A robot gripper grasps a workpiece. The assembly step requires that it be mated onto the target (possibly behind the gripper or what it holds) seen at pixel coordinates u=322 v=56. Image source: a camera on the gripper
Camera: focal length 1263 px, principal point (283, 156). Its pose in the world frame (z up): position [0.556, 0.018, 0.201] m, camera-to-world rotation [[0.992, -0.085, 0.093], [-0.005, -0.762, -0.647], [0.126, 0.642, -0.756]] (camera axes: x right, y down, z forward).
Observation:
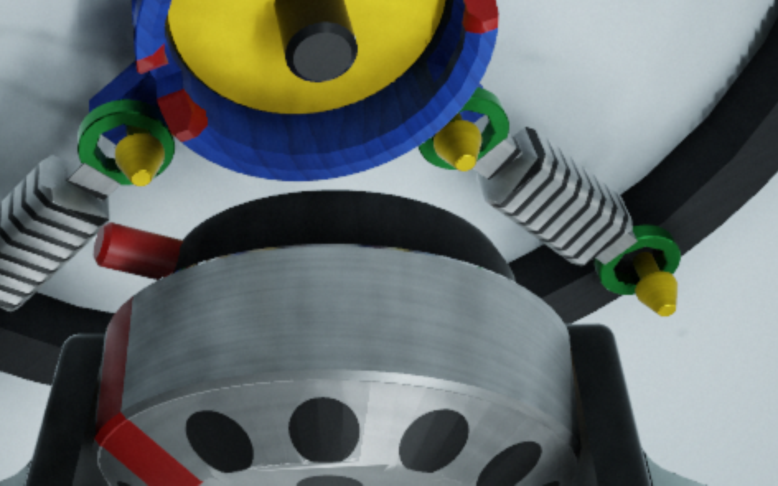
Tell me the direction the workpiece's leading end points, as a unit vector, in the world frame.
[0.15, 0.28, -0.95]
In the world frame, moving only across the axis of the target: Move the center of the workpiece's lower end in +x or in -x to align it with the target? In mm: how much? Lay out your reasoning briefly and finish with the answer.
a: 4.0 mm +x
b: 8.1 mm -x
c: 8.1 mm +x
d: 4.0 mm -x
Move right ≈ 5.6 mm, along [0.98, 0.19, 0.00]
Move away from the camera ≈ -7.9 mm, along [0.19, -0.98, 0.00]
x: 5.6 × 0.98 + -7.9 × 0.19 = 4.0 mm
So: a
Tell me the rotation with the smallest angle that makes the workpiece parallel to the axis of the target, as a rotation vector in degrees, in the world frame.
[-16, 9, 0]
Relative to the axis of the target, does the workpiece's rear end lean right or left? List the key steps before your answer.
Leading end at (336, 275)
20 mm back along its center line: (335, 407)
If it were straight, that would be at (360, 384)
The difference has a component of 30.5 px left
At about 7.58 px/mm, that's 30.5 / 7.58 = 4.0 mm
Its rear end leans asin(4.0 / 20) = 12° that way, so its leading end points right
So: left
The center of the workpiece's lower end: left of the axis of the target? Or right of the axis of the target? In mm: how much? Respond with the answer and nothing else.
left, 5.6 mm
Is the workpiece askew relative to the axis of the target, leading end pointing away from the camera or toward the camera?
toward
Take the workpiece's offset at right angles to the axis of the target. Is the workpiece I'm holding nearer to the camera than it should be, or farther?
It's farther than it should be.
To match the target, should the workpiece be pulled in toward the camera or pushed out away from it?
Pulled in
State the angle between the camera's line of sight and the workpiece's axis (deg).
62°
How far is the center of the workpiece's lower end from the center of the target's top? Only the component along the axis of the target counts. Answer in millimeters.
40.6 mm
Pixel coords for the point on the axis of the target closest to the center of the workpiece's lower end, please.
(366, 227)
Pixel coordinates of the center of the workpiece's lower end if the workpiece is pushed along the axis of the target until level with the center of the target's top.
(298, 101)
